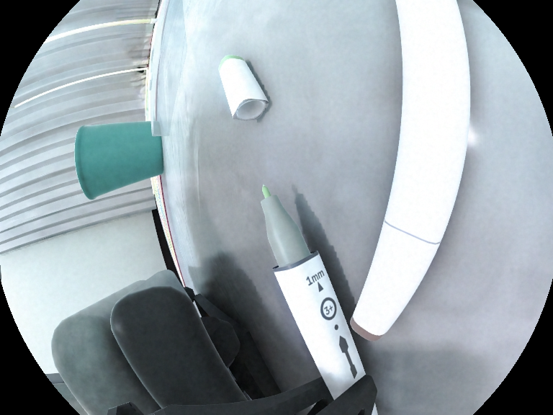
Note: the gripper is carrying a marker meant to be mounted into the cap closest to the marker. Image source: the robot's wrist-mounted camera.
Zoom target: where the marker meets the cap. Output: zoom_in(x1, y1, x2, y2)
zoom_in(130, 90, 330, 290)
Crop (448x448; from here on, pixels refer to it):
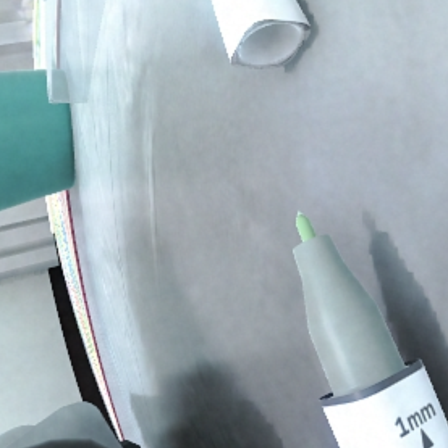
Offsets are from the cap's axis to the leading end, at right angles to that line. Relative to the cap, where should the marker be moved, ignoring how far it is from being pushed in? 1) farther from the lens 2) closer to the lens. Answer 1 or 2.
1
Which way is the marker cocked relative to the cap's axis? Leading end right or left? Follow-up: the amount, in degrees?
1.7 degrees left
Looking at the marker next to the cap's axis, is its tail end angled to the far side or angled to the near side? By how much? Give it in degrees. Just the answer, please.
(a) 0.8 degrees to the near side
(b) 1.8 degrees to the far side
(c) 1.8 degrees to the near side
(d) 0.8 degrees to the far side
c
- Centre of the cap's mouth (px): (270, 45)
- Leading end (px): (298, 210)
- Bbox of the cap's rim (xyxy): [240, 24, 300, 65]
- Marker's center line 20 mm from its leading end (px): (345, 323)
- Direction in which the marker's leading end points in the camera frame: [-0.38, -0.91, 0.17]
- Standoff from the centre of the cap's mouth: 34.7 mm
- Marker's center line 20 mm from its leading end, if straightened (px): (342, 325)
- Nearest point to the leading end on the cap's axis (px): (335, 200)
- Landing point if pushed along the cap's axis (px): (237, 51)
